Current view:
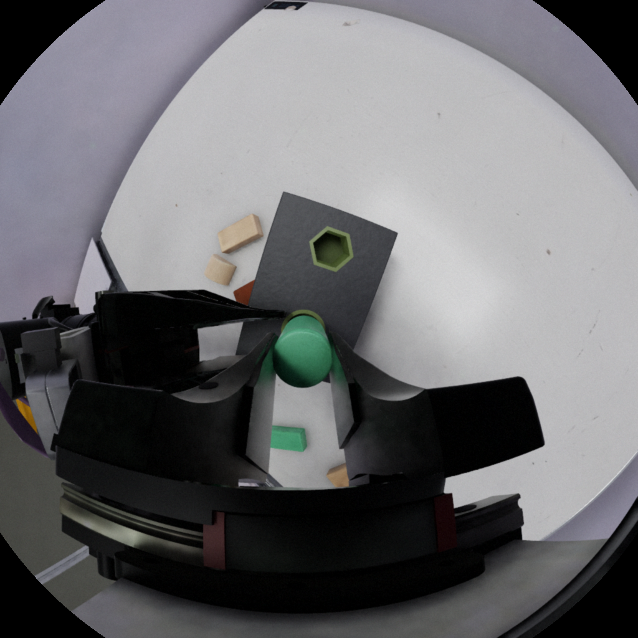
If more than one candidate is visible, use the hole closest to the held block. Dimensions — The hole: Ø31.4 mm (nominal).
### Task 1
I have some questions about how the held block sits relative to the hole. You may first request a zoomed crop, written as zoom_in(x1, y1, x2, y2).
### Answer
zoom_in(220, 270, 390, 440)
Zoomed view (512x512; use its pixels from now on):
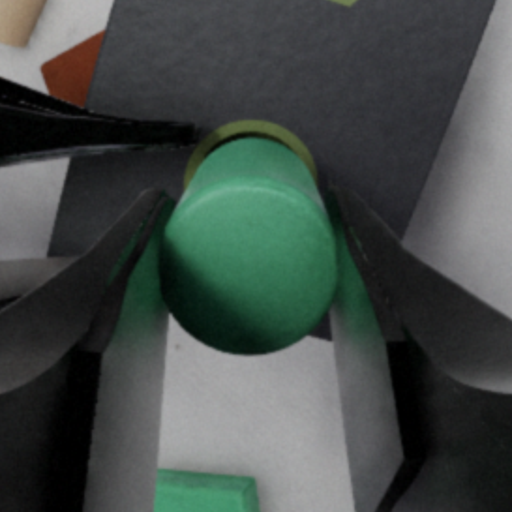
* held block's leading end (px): [252, 201]
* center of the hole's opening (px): [250, 185]
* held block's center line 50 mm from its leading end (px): [249, 252]
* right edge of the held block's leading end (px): [317, 201]
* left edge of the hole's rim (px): [194, 185]
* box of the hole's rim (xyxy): [195, 131, 306, 237]
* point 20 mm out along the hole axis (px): [250, 211]
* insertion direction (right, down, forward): [-0.06, -0.29, 0.96]
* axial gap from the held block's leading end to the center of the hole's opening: 33.7 mm
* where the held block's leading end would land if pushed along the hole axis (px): [252, 158]
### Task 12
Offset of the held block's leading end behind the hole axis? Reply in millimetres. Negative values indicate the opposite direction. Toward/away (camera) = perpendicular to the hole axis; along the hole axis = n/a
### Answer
-8.0
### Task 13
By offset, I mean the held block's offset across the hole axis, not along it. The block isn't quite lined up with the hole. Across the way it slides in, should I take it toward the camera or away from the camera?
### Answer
away
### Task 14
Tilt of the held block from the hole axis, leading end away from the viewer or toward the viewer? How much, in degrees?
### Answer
away, 10°
